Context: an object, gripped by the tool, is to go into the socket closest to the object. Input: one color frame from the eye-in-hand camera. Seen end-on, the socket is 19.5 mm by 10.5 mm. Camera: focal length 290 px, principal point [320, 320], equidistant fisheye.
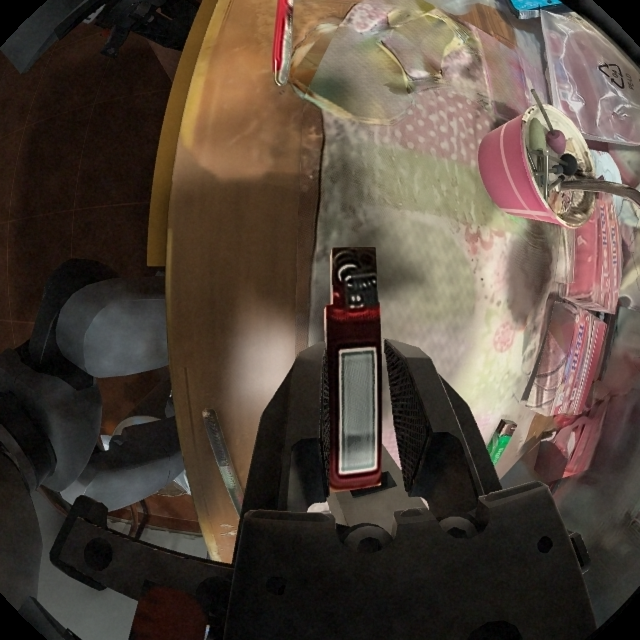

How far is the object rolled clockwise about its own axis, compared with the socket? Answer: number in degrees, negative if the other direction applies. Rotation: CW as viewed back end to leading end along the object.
+7

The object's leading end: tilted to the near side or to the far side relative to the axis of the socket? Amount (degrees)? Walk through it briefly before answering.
If it were straight, the object would be seen about 44° from end-on
It's seen about 64° from end-on
Its back end leans 64 - 44 = 20° to the far side, so its leading end points to the near side
So: 20° to the near side

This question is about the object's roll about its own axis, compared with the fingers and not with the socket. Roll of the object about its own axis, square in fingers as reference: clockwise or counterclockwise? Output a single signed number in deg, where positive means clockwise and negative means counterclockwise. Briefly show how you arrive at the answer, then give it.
Across its leading end, its midline runs from [328, 488] to [378, 483]
Square in the fingers, that would run from [327, 486] to [378, 484]
So it's rolled about 7° counterclockwise
So: -7

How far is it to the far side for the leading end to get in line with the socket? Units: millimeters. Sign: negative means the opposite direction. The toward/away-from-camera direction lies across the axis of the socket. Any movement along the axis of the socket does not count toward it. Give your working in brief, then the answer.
Leading end at [353, 486], socket at [371, 484]
Gap along the axis ≈ 10.9 mm
Pushed straight in, it lands at [353, 504]
Its miss has a component of 19.5 px to the near side
Scale that way ≈ 1.74 px/mm
Offset = 19.5 / 1.74 = 11.2 mm
So: +11.2

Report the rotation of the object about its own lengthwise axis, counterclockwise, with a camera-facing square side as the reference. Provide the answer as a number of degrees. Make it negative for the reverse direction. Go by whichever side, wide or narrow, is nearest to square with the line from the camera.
+10
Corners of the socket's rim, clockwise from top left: [345, 481], [388, 470], [398, 485], [353, 498]
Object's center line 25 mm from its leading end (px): [352, 423]
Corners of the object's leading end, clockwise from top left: [326, 482], [375, 478], [381, 488], [329, 493]
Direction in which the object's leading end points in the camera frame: [0.03, 0.99, -0.12]
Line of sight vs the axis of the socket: 44°
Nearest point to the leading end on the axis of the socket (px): [372, 466]
